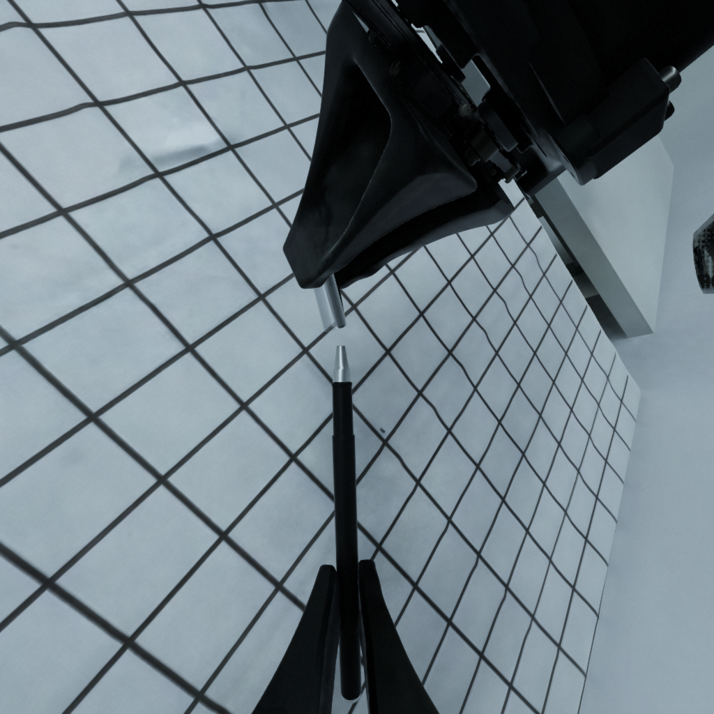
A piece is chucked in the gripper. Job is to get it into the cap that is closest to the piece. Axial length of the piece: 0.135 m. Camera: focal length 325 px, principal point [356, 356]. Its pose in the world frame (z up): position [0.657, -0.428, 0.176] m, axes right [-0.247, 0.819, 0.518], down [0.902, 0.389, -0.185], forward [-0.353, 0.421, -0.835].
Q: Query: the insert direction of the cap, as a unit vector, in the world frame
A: [-0.83, -0.56, -0.01]

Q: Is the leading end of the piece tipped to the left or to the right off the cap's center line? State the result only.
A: right

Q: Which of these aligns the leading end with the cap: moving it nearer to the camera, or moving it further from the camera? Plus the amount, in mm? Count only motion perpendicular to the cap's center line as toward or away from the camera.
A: Can't tell exactly from this view: somewhere between 6 mm nearer and 5 mm further. I'd look again from closer, or from another side.

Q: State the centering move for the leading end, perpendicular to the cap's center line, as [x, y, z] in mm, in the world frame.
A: [0.8, -1.2, 1.9]

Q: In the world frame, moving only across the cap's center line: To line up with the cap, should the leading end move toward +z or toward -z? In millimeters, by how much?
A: +z, 2 mm

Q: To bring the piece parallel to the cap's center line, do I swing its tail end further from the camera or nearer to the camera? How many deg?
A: further, 1°

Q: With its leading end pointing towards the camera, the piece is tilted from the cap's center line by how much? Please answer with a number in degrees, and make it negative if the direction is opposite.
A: -1
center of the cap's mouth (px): [335, 328]
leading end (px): [340, 345]
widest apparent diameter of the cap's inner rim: 22 px
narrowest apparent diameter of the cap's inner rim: 4 px
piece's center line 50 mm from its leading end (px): [344, 468]
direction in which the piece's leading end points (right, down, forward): [-0.03, -1.00, 0.09]
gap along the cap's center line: 7 mm
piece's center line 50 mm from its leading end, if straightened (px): [371, 463]
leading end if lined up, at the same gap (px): [340, 345]
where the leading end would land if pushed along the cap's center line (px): [336, 328]
